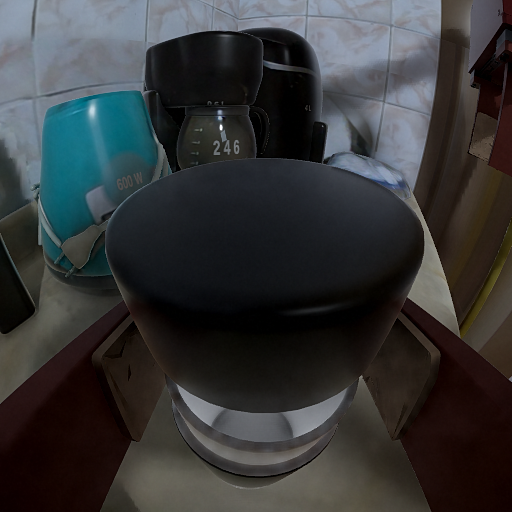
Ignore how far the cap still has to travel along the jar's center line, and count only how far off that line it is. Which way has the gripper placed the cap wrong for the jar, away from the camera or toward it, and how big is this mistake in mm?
Away from the camera, 8.2 mm.

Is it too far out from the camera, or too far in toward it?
Too far out from the camera, 8.2 mm.

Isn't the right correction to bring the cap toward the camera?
Yes

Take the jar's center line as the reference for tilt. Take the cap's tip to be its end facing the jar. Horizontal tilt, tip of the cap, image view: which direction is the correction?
Left

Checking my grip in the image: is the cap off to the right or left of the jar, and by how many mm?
Left, 1.2 mm

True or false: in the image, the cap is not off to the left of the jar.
False
